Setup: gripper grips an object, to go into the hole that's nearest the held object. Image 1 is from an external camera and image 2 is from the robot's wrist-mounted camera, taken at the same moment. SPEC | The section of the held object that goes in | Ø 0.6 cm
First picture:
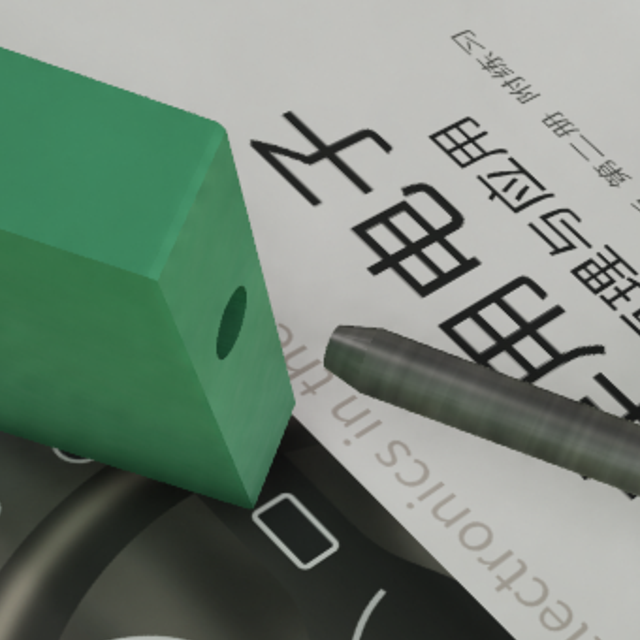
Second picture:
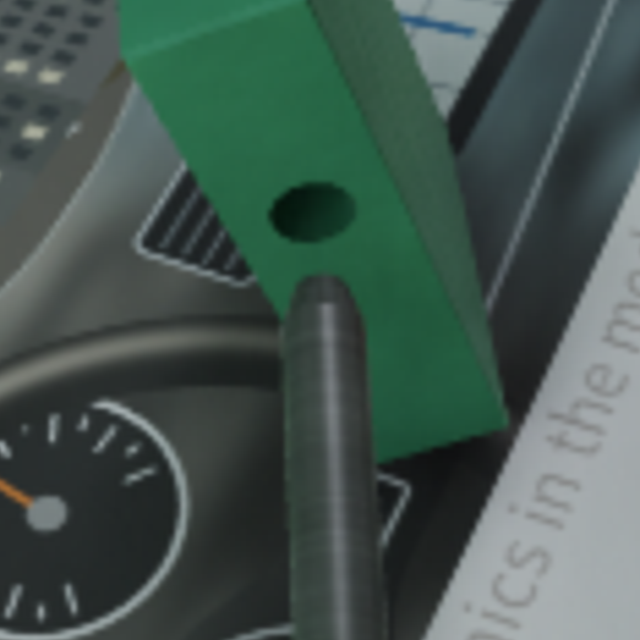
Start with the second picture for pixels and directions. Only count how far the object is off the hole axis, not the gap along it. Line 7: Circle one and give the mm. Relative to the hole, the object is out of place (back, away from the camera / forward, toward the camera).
Forward, toward the camera, 1.7 mm
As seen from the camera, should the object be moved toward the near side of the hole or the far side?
far
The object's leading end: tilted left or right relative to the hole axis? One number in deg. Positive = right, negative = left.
4
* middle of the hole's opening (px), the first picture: (231, 322)
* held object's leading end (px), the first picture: (332, 346)
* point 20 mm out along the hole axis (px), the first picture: (453, 395)
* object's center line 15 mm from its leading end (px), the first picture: (496, 407)
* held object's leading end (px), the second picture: (321, 291)
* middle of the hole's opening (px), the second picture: (313, 213)
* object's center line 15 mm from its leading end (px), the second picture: (331, 462)
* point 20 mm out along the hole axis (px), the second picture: (343, 428)
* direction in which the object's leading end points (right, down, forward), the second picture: [-0.04, -0.83, 0.56]
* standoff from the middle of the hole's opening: 9.1 mm
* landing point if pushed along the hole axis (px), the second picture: (308, 198)
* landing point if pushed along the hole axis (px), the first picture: (229, 312)
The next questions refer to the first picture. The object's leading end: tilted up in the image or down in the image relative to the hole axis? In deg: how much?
2 deg up
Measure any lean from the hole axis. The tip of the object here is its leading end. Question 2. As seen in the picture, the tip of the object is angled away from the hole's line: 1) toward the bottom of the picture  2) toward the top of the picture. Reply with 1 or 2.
2
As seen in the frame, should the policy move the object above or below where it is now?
Below
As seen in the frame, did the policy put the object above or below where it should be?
Above
